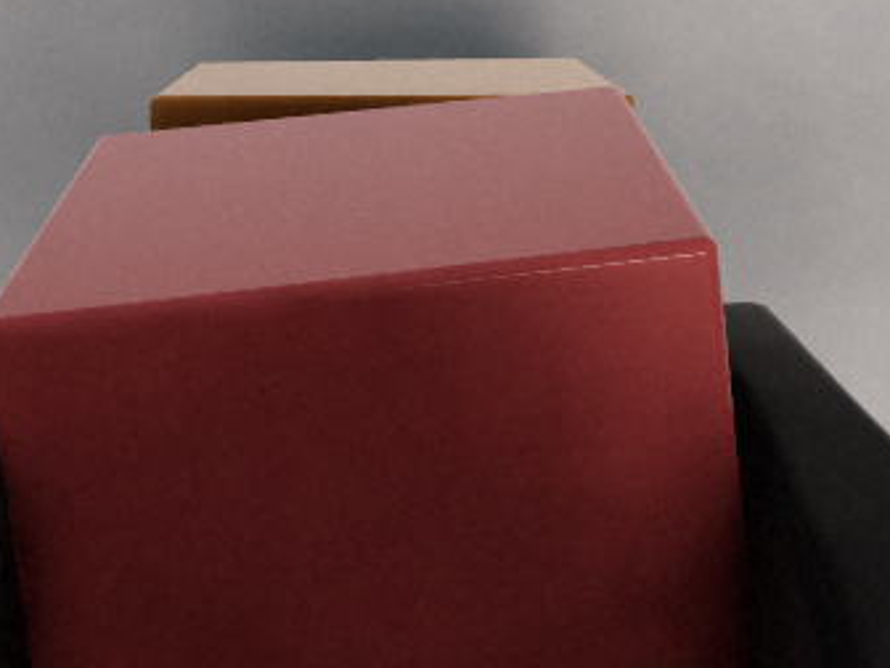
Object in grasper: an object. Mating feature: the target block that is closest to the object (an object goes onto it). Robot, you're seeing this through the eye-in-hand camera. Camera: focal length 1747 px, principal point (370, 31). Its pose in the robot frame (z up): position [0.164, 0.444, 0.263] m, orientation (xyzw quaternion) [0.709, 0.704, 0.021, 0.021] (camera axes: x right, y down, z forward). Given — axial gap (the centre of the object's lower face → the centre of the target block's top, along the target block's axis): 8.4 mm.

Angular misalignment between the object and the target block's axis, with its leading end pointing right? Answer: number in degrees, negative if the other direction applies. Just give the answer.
0.5
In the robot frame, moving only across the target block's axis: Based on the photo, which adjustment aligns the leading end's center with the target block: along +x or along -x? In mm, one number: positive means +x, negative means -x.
0
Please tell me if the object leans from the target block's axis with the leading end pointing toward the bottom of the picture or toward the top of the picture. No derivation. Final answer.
Up
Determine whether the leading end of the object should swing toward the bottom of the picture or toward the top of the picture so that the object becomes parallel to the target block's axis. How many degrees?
Down, 7.1°
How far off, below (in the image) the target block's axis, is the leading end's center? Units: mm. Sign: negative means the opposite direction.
0
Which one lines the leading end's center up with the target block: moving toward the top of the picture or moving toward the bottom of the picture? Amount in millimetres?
0 mm
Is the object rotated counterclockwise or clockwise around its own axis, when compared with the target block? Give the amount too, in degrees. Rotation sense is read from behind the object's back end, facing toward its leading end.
Counterclockwise, 6.6°
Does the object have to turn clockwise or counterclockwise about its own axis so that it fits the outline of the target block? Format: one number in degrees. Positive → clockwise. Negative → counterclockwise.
6.6
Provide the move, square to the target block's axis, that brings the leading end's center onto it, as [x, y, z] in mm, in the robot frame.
[0.4, 0.5, 0.0]
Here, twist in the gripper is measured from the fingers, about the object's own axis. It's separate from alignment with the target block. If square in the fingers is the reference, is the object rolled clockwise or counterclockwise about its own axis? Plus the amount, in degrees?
Counterclockwise, 7.9°
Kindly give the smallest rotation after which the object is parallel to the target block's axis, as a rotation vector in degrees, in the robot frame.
[-1, -7, 0]
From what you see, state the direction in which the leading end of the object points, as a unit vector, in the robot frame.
[-0.12, 0.01, -0.99]
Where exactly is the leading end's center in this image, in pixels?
(389, 356)
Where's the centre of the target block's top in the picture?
(393, 336)
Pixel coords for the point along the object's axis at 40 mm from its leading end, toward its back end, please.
(390, 619)
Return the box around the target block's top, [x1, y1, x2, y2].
[145, 91, 639, 577]
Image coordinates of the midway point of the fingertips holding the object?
(386, 386)
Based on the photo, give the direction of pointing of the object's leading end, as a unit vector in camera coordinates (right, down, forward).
[0.01, -0.18, 0.98]
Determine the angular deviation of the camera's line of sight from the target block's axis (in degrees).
13.3°
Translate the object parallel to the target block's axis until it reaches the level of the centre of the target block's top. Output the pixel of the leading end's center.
(387, 332)
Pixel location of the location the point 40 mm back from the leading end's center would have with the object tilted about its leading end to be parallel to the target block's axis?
(396, 534)
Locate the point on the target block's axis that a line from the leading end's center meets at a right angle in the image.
(394, 361)
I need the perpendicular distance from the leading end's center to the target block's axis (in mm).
1 mm
